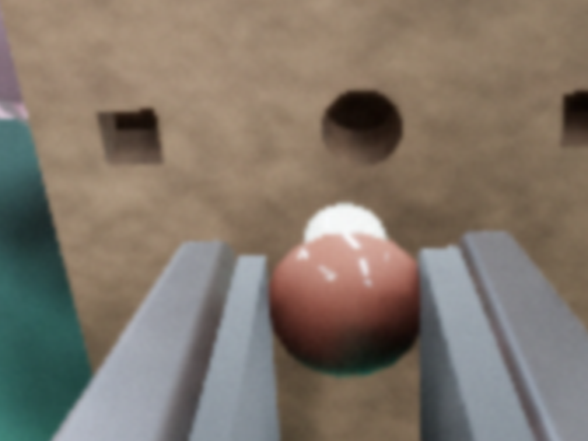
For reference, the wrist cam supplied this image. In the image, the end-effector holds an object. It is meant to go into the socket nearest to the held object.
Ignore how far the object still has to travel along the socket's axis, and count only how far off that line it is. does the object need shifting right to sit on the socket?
yes

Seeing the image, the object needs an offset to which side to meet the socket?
The right

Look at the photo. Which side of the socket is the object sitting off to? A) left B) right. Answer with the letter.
A
